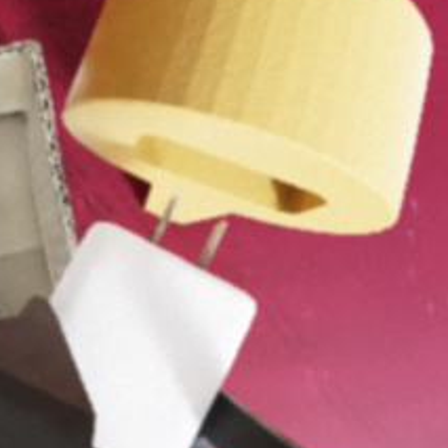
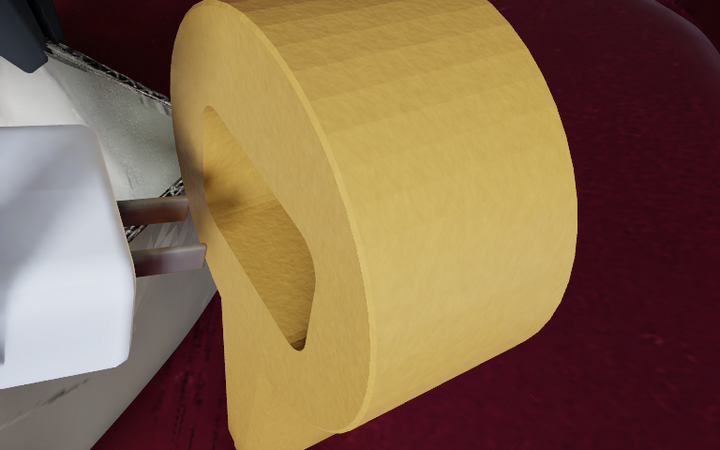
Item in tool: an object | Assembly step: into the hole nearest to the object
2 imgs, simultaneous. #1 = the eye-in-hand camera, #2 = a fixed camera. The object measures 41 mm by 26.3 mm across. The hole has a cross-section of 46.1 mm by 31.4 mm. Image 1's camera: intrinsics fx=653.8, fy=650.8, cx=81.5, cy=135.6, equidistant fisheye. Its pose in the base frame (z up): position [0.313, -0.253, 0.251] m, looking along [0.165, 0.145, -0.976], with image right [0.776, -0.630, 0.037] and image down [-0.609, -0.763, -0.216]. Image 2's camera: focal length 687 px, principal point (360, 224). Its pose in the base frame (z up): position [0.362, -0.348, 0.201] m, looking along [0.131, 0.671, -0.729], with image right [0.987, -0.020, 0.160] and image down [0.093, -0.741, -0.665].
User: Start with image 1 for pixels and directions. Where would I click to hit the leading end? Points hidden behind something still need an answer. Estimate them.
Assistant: (198, 210)
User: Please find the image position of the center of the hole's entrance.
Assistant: (225, 177)
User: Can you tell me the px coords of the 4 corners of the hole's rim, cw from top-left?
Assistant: (142, 129), (337, 201), (290, 216), (128, 157)
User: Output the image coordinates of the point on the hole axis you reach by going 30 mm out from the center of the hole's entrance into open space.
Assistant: (185, 297)
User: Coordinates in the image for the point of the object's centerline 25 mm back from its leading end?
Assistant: (151, 305)
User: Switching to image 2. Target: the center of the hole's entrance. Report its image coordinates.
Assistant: (251, 227)
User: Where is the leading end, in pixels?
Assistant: (196, 231)
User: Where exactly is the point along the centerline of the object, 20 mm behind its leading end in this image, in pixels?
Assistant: (82, 243)
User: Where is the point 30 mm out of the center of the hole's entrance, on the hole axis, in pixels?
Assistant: (92, 279)
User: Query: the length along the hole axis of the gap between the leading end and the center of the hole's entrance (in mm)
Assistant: 9.6
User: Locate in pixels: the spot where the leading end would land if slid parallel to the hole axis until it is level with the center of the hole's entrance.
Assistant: (243, 216)
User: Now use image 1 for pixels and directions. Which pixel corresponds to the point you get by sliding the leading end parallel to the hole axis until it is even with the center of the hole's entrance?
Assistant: (211, 173)
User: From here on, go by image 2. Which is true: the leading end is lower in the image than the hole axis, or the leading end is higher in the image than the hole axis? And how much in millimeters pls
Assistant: 2.6 mm higher
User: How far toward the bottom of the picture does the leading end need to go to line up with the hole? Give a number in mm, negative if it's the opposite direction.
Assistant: 2.6
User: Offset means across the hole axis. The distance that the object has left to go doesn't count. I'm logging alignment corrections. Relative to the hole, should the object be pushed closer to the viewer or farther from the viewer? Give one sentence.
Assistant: It should be pushed closer to the viewer.
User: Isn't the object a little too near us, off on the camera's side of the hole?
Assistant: No
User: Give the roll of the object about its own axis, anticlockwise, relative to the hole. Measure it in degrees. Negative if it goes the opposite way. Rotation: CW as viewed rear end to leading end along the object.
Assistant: 0
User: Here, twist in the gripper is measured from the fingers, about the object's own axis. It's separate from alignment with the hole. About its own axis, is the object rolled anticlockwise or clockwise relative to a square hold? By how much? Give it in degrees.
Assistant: 12° anticlockwise
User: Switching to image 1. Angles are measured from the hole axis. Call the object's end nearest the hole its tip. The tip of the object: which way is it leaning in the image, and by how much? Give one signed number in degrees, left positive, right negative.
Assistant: -7°
